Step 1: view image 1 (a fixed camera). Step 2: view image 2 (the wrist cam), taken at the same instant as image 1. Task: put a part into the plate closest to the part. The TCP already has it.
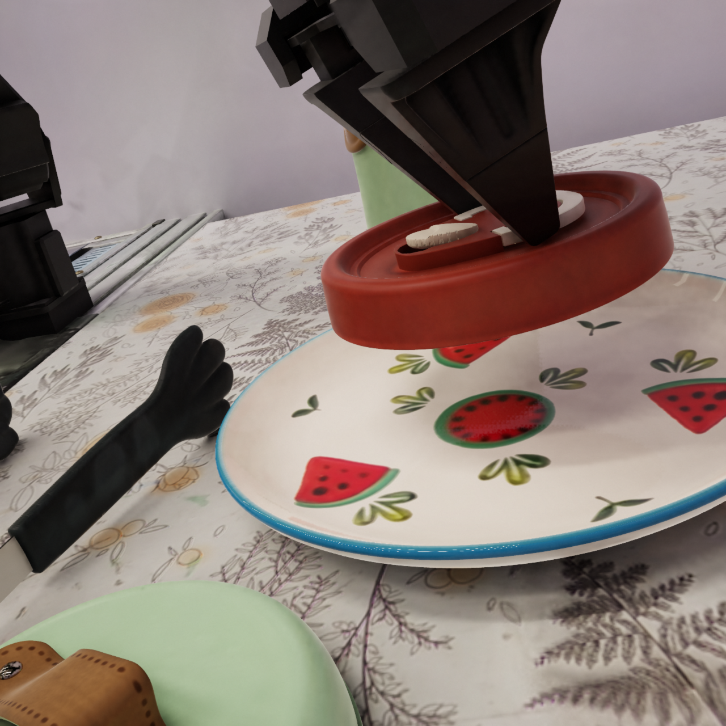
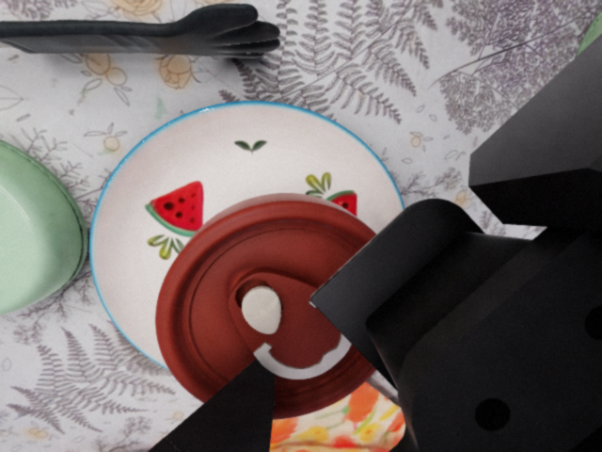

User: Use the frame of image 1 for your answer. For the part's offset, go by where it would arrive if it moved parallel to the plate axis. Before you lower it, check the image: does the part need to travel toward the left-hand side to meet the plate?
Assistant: Yes
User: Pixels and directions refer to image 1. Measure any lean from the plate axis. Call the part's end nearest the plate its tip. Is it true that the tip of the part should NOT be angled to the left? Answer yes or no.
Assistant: no
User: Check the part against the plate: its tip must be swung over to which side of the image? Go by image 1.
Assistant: Left
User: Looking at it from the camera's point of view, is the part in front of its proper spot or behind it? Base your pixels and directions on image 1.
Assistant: behind
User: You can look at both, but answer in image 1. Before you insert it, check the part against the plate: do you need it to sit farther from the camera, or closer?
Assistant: Closer
